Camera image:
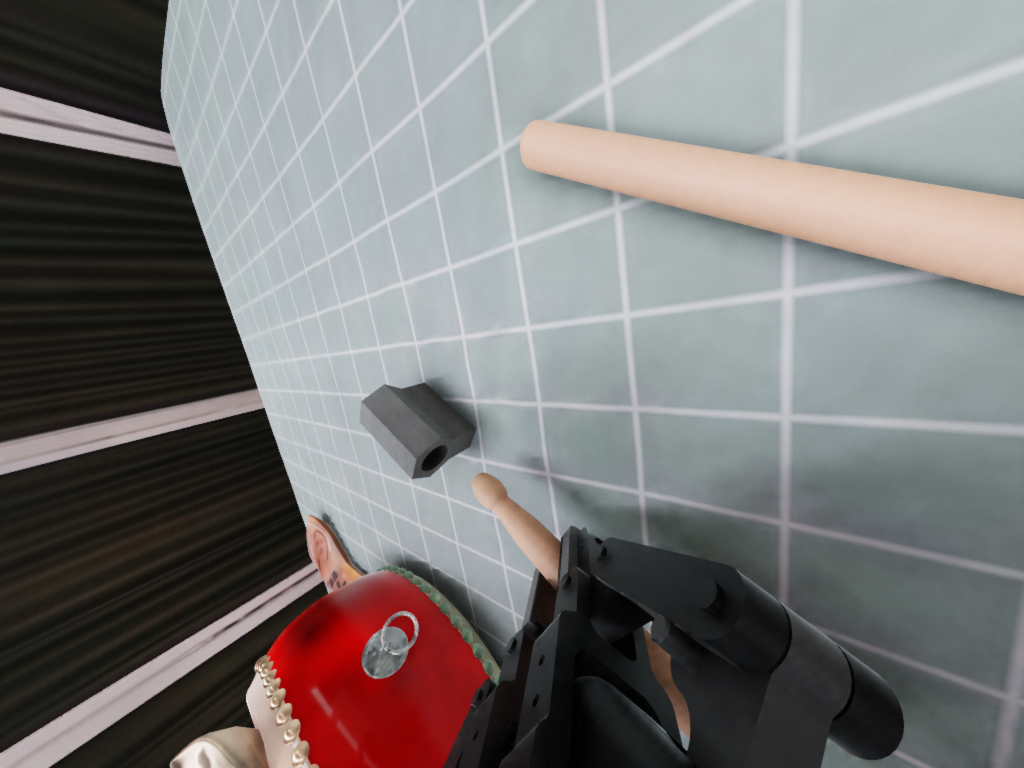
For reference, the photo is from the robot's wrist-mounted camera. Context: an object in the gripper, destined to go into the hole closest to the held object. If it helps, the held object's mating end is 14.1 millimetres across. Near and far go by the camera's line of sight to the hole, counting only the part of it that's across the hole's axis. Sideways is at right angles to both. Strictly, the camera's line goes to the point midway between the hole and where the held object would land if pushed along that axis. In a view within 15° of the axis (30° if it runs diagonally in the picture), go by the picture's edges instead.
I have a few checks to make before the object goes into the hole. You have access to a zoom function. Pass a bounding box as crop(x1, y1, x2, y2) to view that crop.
crop(380, 360, 570, 550)
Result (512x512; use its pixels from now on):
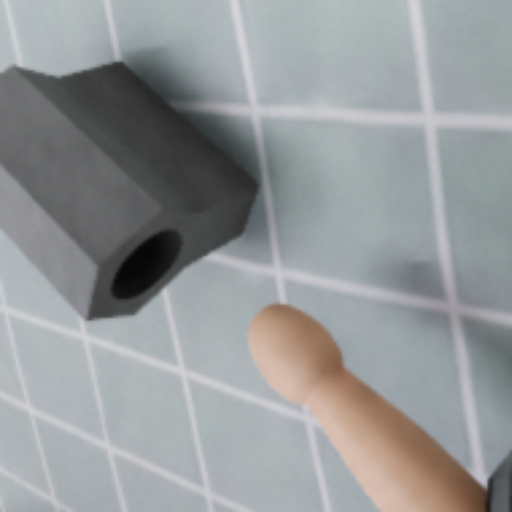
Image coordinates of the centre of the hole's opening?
[148, 264]
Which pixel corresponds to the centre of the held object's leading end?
[259, 314]
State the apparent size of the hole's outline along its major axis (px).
92 px
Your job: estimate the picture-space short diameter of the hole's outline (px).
39 px
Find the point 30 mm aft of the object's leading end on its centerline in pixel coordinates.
[372, 436]
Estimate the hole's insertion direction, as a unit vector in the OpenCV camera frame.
[-0.73, -0.54, 0.42]
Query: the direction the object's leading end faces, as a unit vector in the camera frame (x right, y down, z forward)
[-0.70, -0.58, 0.42]
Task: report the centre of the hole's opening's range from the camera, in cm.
19.0 cm
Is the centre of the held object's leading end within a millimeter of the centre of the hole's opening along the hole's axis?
no
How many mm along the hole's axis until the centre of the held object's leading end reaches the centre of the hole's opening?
29 mm
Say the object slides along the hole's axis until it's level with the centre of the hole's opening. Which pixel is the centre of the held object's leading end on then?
[162, 221]
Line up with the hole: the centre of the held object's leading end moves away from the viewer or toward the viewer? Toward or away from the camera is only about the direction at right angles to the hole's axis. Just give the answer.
away
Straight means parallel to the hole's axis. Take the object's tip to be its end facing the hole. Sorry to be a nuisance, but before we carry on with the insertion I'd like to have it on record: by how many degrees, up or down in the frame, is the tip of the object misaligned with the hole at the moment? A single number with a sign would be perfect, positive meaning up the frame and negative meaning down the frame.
+3°
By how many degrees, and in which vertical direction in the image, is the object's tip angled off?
3° up
